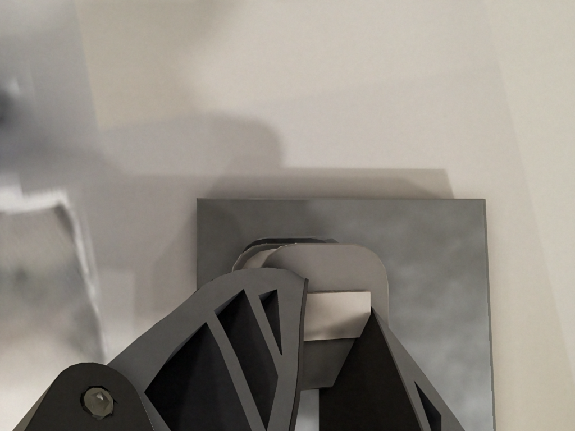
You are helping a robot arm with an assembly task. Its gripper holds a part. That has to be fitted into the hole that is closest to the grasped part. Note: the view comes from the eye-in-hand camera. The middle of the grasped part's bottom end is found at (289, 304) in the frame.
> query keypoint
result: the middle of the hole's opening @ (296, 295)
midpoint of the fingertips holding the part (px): (317, 310)

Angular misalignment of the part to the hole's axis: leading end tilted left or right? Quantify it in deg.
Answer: 11.4° left

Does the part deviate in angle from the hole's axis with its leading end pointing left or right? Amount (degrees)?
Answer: 11.4° left

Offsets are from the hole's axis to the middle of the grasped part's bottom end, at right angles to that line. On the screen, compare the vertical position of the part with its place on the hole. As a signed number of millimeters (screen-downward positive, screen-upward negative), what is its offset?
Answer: +0.8 mm

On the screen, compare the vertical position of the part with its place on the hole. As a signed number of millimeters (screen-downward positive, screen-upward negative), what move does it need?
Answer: -0.8 mm
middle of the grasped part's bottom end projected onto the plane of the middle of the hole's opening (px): (276, 298)

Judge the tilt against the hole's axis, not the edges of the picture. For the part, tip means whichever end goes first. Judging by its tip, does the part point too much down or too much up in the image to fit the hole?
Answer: up
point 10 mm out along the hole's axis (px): (302, 297)
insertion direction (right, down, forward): [-0.14, 0.09, 0.99]
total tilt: 11.6°
